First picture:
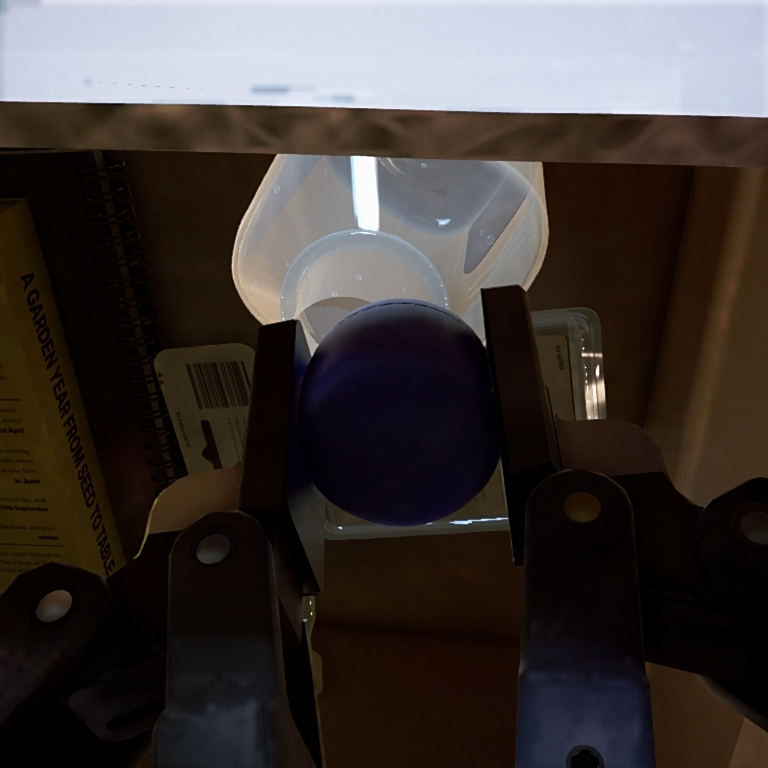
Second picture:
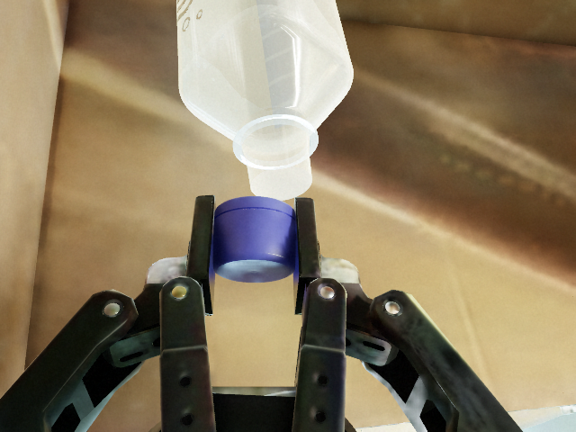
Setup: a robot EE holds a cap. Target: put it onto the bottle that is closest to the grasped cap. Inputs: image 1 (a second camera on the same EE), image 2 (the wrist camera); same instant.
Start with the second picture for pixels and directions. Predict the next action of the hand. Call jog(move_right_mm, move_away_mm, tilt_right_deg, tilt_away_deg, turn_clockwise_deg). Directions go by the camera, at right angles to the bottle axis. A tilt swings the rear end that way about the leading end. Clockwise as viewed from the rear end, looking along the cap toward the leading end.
jog(10.8, 0.8, 7, -5, 0)
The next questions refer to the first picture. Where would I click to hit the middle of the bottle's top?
(348, 357)
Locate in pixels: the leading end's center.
(401, 382)
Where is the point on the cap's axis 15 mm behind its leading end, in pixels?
(399, 423)
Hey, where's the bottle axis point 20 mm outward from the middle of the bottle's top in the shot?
(326, 416)
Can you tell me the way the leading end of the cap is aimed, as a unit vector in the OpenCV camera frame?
[0.04, -0.40, 0.92]
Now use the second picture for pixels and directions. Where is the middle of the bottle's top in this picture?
(281, 184)
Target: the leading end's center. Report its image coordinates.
(255, 213)
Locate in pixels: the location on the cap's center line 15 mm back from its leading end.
(254, 253)
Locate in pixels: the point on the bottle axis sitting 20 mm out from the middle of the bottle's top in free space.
(288, 232)
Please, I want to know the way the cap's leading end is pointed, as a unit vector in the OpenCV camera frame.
[-0.01, -0.91, 0.41]
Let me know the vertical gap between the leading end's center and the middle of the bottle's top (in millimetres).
11.2
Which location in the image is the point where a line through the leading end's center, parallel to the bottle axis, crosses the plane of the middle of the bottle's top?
(252, 187)
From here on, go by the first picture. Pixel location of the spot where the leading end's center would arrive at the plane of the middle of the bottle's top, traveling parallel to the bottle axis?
(409, 350)
